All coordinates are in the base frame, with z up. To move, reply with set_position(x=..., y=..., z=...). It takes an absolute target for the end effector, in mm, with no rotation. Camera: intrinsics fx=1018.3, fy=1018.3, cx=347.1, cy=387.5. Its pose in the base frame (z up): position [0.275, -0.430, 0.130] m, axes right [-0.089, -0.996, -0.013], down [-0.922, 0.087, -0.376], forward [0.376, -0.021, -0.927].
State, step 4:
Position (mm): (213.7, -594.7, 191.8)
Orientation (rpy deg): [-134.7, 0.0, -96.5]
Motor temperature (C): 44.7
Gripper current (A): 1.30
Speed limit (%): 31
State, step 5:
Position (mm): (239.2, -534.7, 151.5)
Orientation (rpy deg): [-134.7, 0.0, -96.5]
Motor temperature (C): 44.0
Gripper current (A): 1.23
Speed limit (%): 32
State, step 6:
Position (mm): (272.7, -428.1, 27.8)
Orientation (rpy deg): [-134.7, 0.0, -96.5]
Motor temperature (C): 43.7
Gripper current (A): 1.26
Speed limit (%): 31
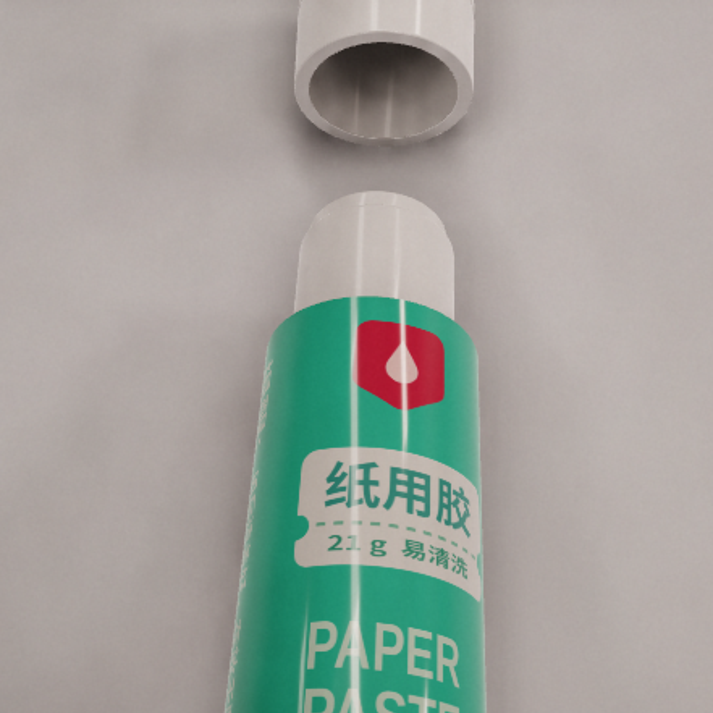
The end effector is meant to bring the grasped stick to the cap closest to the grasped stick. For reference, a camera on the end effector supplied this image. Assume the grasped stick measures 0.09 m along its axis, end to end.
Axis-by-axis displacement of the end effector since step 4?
(59.0, 166.6, -164.0)
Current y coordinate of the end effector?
-428.1 mm
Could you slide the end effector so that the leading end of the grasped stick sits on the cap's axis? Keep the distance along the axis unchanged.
set_position(x=272.7, y=-428.2, z=24.6)
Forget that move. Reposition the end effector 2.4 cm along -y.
set_position(x=272.7, y=-452.1, z=27.8)
